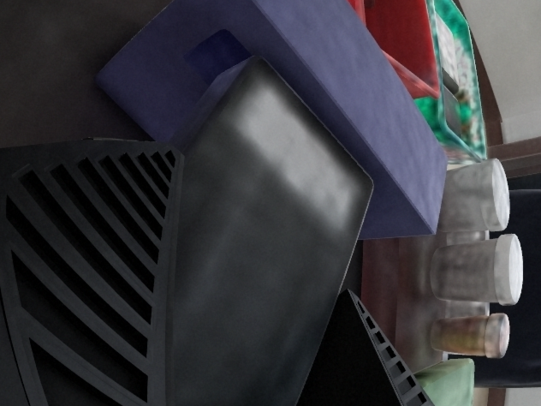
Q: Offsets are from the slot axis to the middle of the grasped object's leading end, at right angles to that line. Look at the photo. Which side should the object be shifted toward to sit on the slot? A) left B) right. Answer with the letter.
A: A
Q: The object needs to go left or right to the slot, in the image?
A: Left
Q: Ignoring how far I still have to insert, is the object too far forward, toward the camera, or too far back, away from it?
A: It's too far forward.
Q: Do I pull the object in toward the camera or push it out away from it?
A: Push it out away from the camera, 3 mm.
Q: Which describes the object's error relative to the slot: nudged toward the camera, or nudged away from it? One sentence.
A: It's nudged toward the camera.
